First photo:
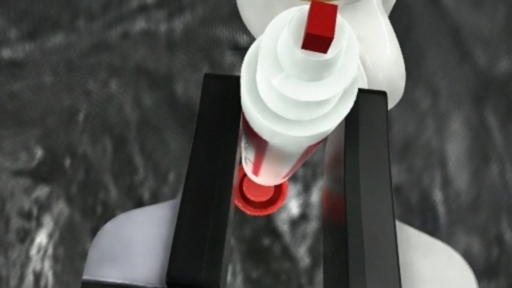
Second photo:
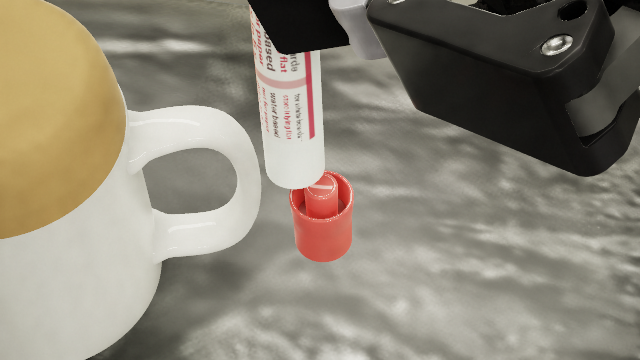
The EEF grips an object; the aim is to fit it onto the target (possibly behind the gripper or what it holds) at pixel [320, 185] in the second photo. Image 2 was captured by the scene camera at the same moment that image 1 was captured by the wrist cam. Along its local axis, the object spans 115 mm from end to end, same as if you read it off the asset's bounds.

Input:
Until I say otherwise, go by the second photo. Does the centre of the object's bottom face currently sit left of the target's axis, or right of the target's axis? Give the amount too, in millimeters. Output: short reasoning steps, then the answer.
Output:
Leading end at [295, 168], target at [320, 185]
Gap along the axis ≈ 1.3 mm
Pushed straight on, it lands at [295, 171]
Its miss has a component of 24.3 px left
Scale that way ≈ 3.5 px/mm
Offset = 24.3 / 3.5 = 6.9 mm
So: 6.9 mm left
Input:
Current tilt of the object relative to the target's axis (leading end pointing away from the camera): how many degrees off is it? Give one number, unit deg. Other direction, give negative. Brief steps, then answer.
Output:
Leading end at [295, 168]
30 mm back along its center line: [289, 93]
If it were straight, that would be at [290, 101]
The difference has a component of 7.9 px away from the camera
At about 2.85 px/mm, that's 7.9 / 2.85 = 2.8 mm
Its tail end leans asin(2.8 / 30) = 5° that way, so its leading end points toward the camera
So: -5
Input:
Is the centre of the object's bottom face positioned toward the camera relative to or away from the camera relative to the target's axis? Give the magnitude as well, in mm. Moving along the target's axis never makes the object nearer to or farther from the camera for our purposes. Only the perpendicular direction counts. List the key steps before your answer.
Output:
Leading end at [295, 168], target at [320, 185]
Gap along the axis ≈ 1.3 mm
Pushed straight on, it lands at [295, 171]
Its miss has a component of 16.1 px away from the camera
Scale that way ≈ 2.81 px/mm
Offset = 16.1 / 2.81 = 5.7 mm
So: 5.7 mm away
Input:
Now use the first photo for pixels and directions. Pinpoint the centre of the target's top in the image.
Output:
[258, 185]
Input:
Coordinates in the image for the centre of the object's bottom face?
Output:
[269, 158]
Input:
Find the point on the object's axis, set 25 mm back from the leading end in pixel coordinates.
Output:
[273, 147]
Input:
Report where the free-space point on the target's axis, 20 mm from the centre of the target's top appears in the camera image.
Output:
[253, 182]
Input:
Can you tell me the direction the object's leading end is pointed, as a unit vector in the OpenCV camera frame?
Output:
[-0.02, 0.15, 0.99]
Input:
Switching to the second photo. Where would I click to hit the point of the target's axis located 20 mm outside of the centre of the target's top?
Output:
[318, 142]
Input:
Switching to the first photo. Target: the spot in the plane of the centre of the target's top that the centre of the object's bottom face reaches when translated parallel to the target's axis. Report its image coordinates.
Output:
[269, 159]
